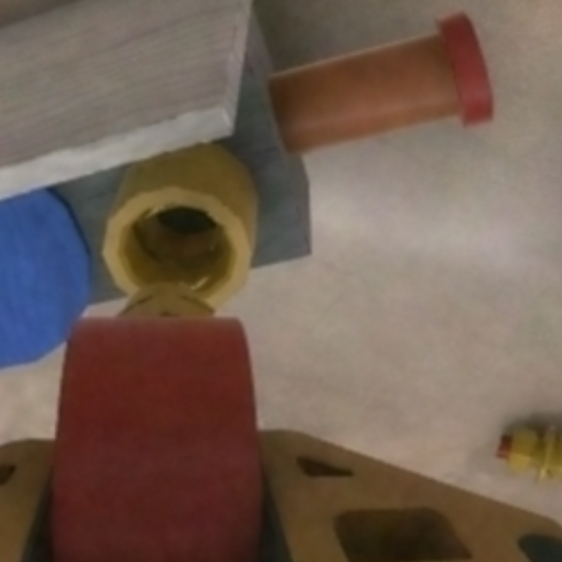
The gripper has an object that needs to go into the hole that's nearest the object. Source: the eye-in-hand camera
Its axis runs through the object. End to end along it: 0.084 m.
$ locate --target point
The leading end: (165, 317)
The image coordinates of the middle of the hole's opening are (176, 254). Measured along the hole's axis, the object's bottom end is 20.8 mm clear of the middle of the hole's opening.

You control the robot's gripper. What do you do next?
Tilt the object's rear end 5° to the left and 14° further from the camera, pivoting on its leading end. Then slide it straight in.
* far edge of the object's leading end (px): (158, 354)
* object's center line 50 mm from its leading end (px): (166, 480)
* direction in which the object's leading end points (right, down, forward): [0.02, -0.33, 0.94]
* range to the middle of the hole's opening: 16.7 cm
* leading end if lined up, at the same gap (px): (162, 317)
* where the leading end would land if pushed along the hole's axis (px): (179, 254)
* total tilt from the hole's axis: 15°
